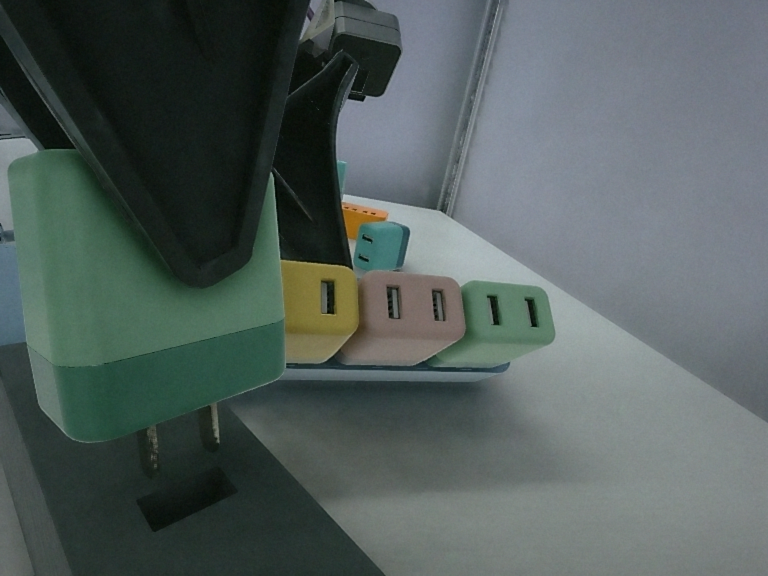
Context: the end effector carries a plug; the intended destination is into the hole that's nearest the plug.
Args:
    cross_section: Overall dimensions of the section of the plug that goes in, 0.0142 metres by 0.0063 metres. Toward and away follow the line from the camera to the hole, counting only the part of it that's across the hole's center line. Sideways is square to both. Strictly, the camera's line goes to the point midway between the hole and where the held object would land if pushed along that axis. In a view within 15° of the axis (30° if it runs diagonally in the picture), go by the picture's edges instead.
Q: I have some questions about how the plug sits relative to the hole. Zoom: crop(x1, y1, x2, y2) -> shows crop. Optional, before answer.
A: crop(0, 206, 370, 576)
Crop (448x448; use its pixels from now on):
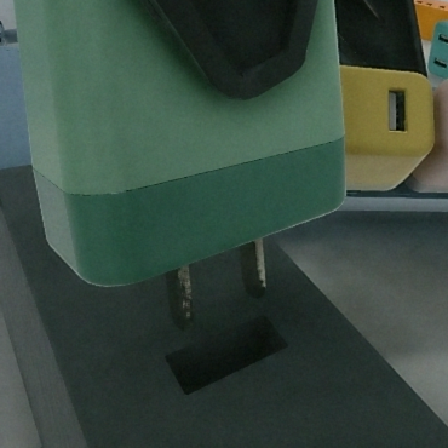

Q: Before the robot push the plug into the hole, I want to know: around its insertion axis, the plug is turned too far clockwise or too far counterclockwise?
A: Too far counterclockwise

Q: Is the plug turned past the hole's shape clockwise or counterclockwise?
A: counterclockwise
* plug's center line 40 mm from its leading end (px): (198, 84)
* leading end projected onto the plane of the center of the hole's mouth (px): (219, 324)

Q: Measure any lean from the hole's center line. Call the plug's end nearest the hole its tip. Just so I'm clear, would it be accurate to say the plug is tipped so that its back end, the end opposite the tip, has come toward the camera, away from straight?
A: No

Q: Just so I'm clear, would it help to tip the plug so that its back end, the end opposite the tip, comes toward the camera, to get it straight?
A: Yes

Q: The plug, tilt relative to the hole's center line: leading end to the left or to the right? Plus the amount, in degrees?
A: right, 8 deg
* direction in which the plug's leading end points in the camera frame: [0.01, 0.98, 0.18]
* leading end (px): (220, 310)
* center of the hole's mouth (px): (228, 350)

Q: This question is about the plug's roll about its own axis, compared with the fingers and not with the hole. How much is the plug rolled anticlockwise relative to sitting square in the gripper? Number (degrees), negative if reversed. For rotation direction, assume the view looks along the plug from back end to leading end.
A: 9
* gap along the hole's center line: 3.1 mm

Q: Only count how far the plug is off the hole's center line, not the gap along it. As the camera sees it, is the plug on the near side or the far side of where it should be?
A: the far side

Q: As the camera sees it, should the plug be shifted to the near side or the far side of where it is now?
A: the near side

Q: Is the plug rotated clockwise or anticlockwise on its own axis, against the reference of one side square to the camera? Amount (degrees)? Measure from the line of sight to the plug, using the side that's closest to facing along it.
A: anticlockwise, 23 deg
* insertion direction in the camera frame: [-0.20, 0.93, 0.32]
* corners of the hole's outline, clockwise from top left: (163, 356), (264, 314), (289, 346), (185, 395)
